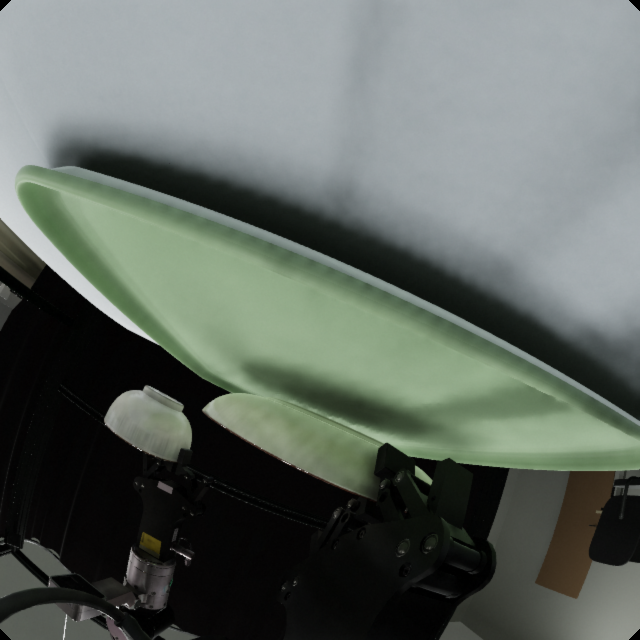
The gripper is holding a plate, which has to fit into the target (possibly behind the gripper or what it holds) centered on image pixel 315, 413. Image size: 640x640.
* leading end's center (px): (336, 431)
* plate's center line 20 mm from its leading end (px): (324, 456)
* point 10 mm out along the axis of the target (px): (310, 425)
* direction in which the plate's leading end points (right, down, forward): [0.43, -0.82, 0.38]
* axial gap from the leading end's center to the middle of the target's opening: 7.2 mm
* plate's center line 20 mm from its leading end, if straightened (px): (326, 457)
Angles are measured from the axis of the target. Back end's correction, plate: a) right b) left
a
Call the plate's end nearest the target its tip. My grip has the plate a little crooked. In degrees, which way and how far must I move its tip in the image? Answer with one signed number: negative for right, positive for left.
4°
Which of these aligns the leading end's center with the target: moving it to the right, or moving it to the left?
left
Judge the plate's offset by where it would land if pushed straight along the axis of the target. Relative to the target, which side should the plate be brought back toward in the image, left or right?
Left
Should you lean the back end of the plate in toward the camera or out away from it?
away
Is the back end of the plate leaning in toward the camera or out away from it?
toward
